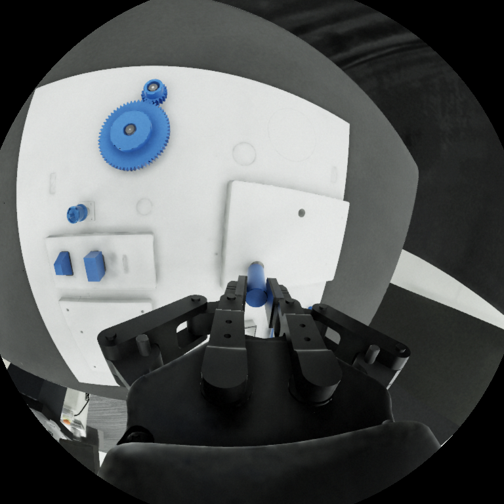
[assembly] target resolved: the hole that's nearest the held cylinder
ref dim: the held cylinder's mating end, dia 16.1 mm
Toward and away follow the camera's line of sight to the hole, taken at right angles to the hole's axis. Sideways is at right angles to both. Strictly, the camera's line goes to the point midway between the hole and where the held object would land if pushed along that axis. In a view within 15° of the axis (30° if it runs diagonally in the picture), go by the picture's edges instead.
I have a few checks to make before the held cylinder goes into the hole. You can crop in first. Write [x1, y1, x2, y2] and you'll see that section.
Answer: [220, 210, 320, 310]
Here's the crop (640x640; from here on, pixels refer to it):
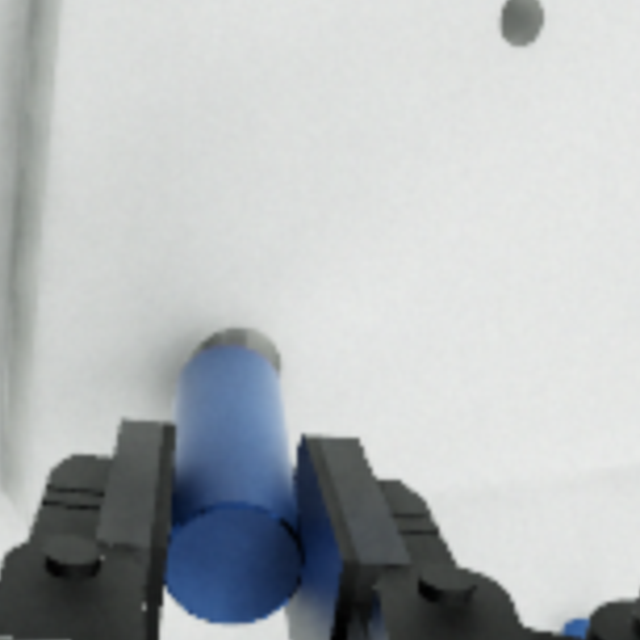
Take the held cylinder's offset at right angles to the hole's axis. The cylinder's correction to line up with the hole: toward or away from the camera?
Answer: Away
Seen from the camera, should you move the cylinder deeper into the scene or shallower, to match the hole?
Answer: Deeper
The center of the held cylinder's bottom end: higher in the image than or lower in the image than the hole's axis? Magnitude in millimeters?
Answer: lower, 2 mm
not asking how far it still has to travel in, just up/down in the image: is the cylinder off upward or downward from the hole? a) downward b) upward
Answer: a
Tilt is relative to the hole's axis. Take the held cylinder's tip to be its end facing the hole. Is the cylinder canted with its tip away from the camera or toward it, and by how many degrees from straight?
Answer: Tip away from the camera, 17.1°
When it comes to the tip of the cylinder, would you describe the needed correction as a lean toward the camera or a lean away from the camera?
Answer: Toward
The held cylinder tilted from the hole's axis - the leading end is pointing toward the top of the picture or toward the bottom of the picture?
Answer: up
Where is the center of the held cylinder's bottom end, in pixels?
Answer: (228, 393)
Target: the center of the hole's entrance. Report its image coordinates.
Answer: (232, 379)
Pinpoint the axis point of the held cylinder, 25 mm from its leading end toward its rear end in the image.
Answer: (232, 466)
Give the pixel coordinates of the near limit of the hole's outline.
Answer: (199, 346)
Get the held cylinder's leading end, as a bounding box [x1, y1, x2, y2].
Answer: [174, 342, 281, 441]
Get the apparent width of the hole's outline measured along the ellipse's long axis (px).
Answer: 110 px
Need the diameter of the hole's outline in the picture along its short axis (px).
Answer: 90 px
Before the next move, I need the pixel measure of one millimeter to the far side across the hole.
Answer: 5.4
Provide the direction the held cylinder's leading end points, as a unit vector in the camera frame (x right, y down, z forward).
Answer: [0.00, -0.28, 0.96]
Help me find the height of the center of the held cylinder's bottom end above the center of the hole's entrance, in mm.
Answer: 5 mm
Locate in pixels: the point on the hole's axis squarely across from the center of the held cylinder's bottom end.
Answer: (245, 392)
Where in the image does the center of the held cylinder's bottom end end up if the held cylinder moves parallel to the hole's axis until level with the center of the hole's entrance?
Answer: (215, 380)
